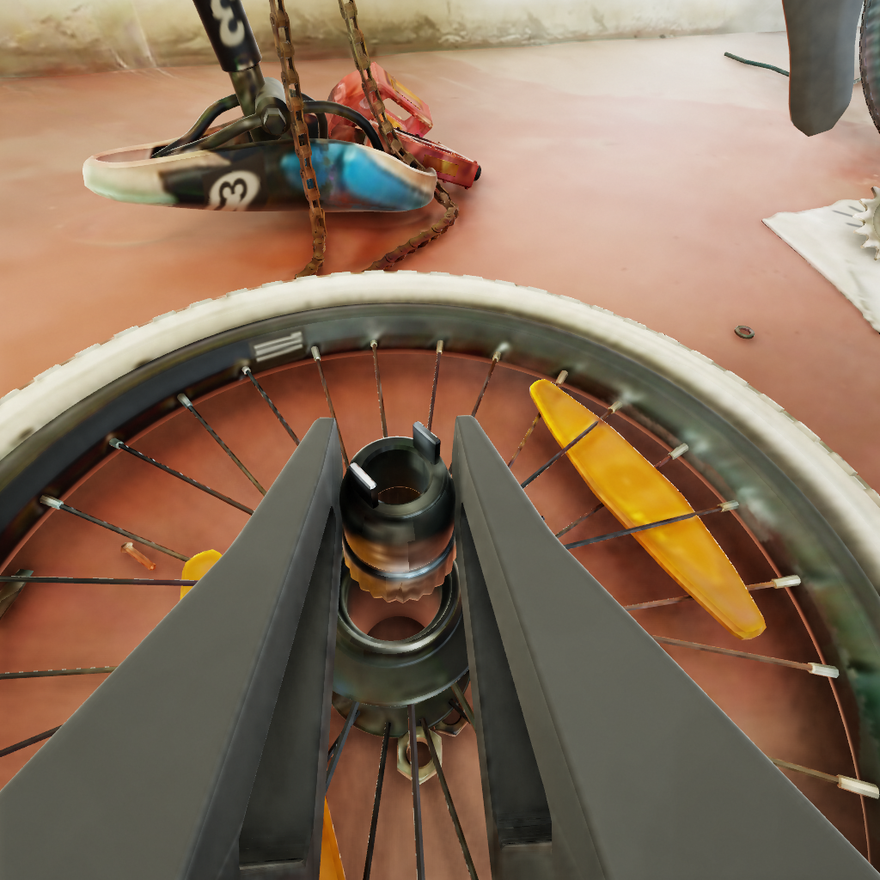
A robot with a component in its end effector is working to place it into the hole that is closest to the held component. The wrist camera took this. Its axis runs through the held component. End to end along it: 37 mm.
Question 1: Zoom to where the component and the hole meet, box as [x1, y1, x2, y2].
[220, 360, 630, 770]
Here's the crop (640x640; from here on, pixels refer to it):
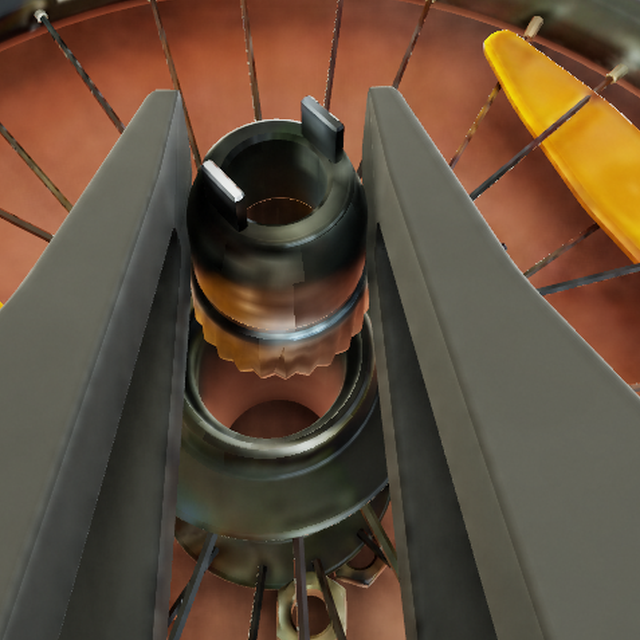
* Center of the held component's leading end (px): (282,304)
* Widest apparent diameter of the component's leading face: 163 px
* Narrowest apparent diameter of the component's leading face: 149 px
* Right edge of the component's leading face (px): (363,297)
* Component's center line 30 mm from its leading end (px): (275,182)
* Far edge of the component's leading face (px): (278,233)
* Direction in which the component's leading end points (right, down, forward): [-0.03, 0.63, 0.78]
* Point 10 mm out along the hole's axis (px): (267,321)
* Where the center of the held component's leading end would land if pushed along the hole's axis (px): (286,392)
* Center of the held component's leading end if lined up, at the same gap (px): (262,251)
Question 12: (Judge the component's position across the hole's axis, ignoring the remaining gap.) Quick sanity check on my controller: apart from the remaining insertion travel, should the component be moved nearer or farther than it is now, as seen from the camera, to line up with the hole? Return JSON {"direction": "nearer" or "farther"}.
{"direction": "farther"}
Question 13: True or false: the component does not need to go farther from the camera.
False
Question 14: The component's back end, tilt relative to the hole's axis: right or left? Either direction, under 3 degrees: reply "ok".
ok
